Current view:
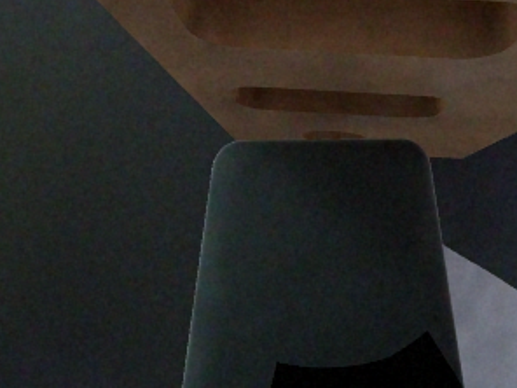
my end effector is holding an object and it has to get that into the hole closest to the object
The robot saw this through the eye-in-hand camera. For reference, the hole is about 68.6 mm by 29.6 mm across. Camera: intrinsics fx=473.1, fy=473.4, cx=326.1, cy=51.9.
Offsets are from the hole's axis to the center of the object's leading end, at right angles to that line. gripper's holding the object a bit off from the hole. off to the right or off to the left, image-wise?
to the left

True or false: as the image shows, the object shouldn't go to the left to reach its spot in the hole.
True

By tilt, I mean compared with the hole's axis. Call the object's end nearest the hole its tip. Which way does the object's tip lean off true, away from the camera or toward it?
Away

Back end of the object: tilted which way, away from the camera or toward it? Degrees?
Toward the camera, 16°

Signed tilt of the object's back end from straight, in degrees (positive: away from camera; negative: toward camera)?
-16°

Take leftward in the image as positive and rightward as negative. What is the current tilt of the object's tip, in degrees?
4°

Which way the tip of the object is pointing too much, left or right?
It points too much to the left.
